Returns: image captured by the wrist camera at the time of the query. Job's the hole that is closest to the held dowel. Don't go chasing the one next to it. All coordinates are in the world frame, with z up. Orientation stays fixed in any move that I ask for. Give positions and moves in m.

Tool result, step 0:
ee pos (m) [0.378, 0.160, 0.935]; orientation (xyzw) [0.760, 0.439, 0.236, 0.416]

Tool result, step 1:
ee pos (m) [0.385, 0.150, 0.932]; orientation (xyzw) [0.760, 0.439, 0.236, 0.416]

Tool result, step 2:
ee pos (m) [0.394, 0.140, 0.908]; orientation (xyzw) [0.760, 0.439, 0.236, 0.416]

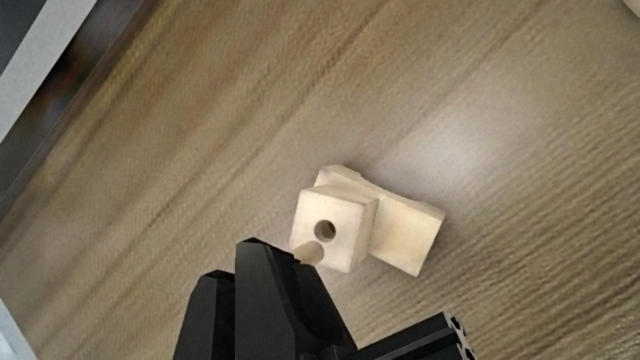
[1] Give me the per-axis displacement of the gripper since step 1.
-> [0.009, -0.010, -0.024]

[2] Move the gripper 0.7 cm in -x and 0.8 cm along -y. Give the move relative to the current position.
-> [-0.007, -0.008, 0.000]
